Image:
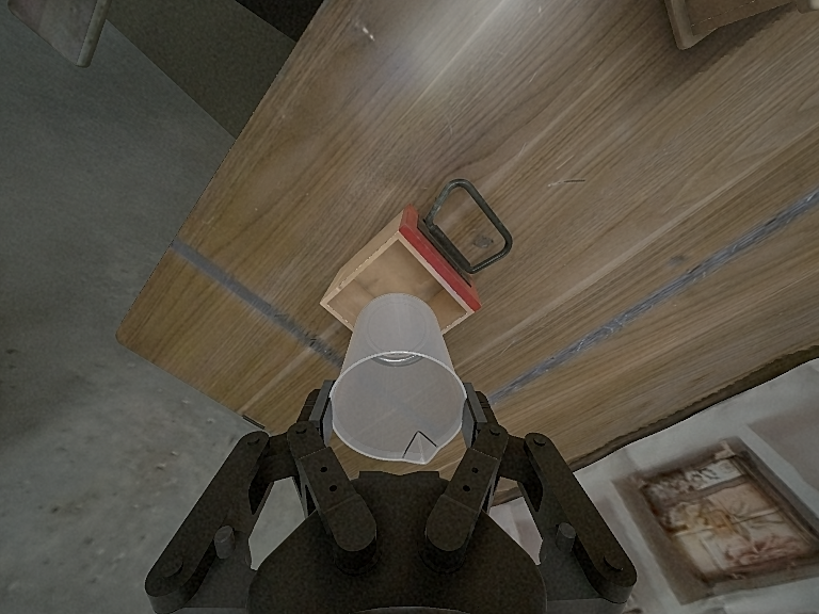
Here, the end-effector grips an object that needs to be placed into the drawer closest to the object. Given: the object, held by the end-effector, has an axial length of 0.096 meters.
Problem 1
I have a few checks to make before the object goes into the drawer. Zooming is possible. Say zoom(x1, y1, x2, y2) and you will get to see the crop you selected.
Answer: zoom(230, 120, 600, 490)
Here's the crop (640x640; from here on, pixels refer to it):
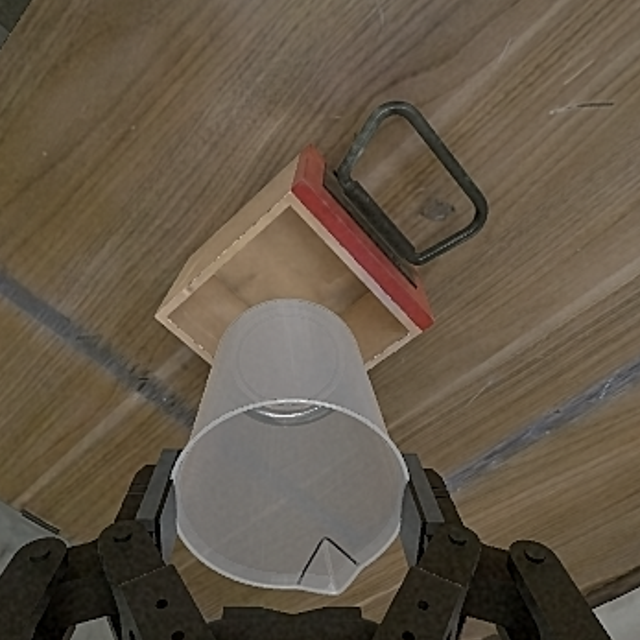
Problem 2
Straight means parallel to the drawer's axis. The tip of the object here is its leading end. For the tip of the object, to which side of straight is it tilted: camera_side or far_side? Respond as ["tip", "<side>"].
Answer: ["tip", "far_side"]
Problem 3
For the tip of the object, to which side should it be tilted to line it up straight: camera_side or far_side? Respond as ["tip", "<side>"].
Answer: ["tip", "camera_side"]
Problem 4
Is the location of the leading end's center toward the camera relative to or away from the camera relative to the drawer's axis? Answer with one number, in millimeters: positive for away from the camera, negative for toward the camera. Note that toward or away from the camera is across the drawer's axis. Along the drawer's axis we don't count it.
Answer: -16
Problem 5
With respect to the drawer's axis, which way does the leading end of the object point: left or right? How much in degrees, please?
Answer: left, 4°
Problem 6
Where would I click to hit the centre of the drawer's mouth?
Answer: (287, 324)
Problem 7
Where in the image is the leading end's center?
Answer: (288, 359)
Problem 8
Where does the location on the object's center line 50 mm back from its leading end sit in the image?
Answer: (289, 419)
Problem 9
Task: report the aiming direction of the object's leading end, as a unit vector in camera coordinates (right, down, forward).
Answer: [-0.05, -0.40, 0.91]
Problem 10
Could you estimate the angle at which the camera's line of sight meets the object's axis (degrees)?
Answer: 28°
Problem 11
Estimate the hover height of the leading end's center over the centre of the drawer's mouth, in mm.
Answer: 60 mm
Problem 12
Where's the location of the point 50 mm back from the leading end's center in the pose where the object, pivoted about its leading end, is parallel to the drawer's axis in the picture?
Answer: (278, 430)
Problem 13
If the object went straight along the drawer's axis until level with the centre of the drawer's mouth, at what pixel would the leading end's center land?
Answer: (296, 302)
